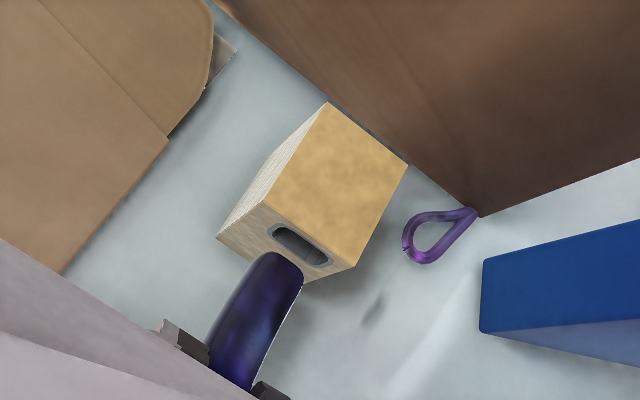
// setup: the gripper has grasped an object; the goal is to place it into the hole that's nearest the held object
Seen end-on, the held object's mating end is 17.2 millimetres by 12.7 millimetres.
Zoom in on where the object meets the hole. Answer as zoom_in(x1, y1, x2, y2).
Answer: zoom_in(150, 170, 360, 380)
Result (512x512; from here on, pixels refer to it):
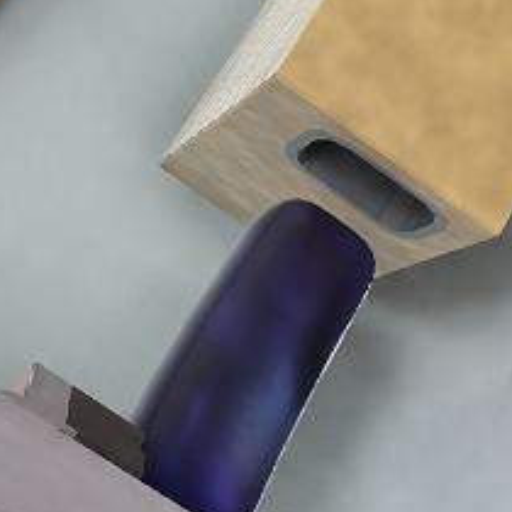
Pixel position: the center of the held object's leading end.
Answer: [327, 223]
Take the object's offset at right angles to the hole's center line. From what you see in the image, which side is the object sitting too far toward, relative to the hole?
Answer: The left
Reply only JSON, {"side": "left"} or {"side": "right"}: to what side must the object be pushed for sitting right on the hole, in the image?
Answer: {"side": "right"}
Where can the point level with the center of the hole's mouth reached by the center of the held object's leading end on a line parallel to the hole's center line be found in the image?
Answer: [353, 180]
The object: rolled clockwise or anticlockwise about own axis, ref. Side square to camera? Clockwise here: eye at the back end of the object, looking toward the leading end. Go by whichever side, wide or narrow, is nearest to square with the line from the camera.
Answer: Clockwise
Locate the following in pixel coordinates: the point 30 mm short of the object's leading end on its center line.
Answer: [209, 427]
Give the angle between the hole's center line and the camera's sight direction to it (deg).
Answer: 68°
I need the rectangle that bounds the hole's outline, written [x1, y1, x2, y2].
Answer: [297, 139, 435, 232]
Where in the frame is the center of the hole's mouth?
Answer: [364, 186]
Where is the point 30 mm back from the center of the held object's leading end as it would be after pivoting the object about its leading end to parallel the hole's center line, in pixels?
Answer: [205, 428]
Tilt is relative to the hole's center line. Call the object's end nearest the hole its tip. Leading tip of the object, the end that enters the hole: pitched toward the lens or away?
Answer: Away
